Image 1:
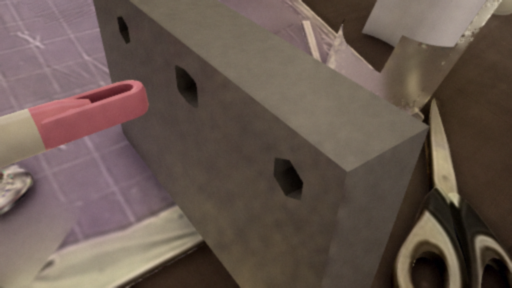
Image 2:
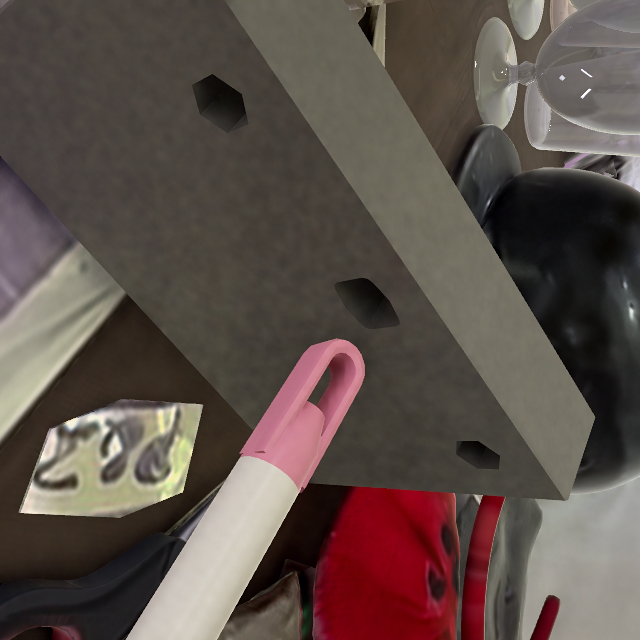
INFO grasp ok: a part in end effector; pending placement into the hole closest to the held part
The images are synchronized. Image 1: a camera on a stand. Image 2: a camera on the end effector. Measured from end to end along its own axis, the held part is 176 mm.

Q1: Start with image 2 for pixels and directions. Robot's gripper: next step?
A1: Shift the part 2.0 mm to the far side. Then guide it straight in.
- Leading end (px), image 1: (145, 93)
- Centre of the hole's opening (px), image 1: (186, 86)
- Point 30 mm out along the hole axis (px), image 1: (98, 116)
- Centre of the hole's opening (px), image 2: (366, 304)
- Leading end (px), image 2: (344, 348)
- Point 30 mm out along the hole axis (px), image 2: (304, 407)
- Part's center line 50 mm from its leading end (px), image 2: (220, 557)
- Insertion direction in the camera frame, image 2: [0.45, -0.70, 0.55]
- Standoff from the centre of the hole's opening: 14.3 mm
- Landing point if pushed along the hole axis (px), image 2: (372, 301)
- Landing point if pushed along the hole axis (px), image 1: (185, 80)
